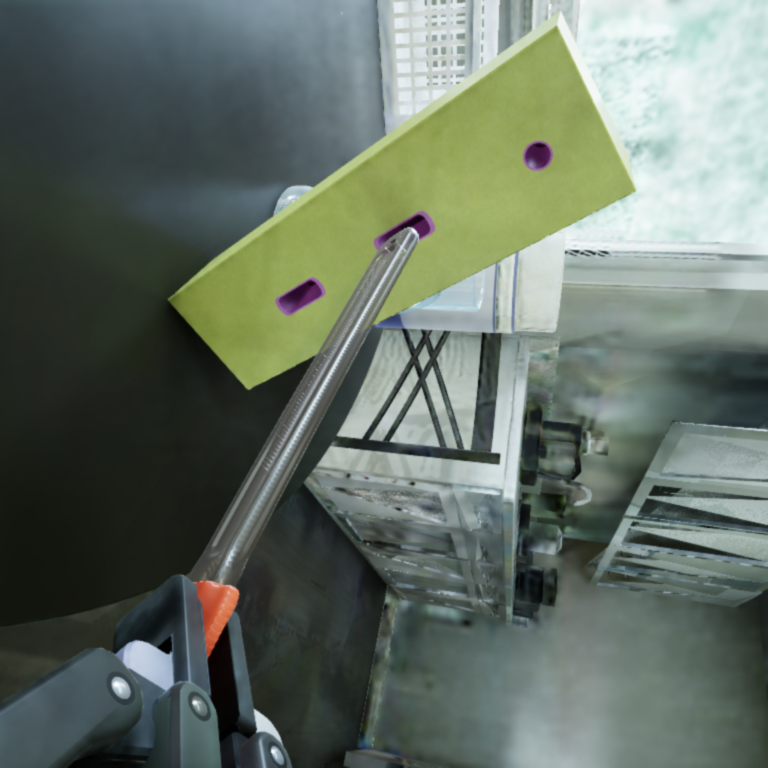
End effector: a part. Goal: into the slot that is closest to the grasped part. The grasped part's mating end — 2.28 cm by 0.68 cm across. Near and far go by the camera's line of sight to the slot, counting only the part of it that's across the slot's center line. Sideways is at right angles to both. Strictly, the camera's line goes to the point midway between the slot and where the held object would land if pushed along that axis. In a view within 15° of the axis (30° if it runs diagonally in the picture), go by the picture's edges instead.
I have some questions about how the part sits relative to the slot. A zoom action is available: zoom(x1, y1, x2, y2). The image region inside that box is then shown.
zoom(320, 200, 500, 380)
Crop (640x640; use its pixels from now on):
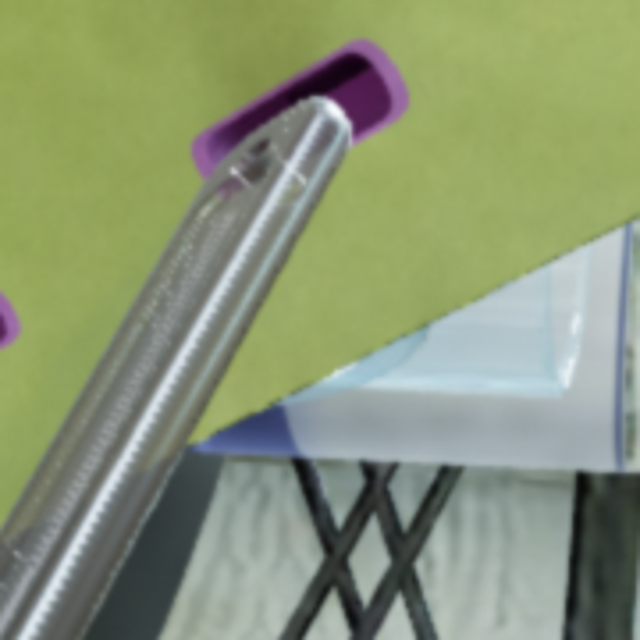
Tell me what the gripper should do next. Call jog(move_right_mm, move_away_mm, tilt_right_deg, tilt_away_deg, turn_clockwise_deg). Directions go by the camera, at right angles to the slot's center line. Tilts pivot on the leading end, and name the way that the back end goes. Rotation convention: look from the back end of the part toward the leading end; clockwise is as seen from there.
jog(0.0, 0.5, 0, -11, 4)
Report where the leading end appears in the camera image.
(296, 129)
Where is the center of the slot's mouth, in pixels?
(297, 126)
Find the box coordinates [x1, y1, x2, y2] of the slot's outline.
[196, 43, 403, 204]
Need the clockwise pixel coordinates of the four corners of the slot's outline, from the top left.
(196, 142), (360, 43), (403, 109), (239, 204)
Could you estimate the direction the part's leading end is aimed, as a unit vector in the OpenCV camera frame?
[0.33, -0.69, 0.64]
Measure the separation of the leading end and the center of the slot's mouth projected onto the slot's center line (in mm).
2.1 mm
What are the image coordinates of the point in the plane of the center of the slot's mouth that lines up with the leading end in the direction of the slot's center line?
(299, 122)
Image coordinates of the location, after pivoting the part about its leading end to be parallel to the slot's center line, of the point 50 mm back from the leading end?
(190, 311)
